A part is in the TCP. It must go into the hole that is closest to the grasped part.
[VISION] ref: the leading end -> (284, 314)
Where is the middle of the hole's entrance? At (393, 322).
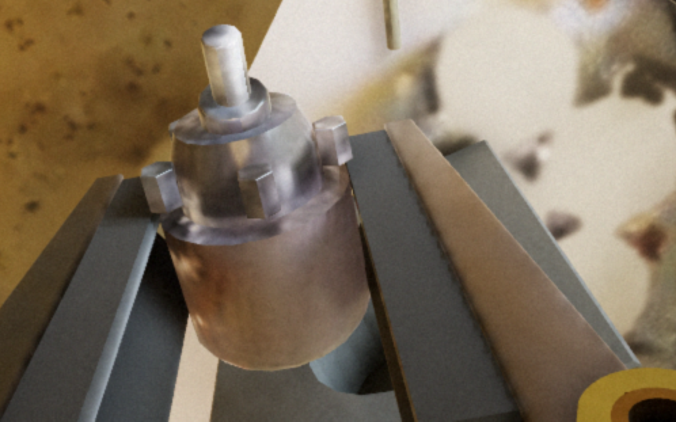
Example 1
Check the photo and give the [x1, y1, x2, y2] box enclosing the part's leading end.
[201, 264, 369, 375]
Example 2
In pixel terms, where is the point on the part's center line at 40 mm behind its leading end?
(227, 85)
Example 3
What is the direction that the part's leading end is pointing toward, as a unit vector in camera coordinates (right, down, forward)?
[0.19, 0.89, 0.42]
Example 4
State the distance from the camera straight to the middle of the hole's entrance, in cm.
13.8 cm
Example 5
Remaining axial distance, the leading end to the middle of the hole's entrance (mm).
17.8 mm
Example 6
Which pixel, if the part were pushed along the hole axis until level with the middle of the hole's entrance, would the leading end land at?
(330, 393)
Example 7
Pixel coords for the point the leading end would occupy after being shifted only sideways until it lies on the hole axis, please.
(353, 245)
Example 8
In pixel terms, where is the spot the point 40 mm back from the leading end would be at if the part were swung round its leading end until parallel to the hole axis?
(161, 102)
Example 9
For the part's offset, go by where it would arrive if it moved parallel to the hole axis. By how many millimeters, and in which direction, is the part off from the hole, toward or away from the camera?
8.7 mm toward the camera
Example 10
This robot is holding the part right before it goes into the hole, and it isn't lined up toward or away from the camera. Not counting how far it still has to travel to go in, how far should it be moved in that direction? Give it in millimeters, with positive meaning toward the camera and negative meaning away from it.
-8.7 mm
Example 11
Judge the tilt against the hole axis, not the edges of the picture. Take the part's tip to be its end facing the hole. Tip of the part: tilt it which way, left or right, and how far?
14° to the right
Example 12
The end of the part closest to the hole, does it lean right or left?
It leans left.
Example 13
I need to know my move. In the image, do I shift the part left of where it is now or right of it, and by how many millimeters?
Right of it, 15.6 mm
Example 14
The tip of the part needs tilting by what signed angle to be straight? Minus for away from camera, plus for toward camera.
+6°
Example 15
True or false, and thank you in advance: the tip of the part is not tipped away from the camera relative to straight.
False
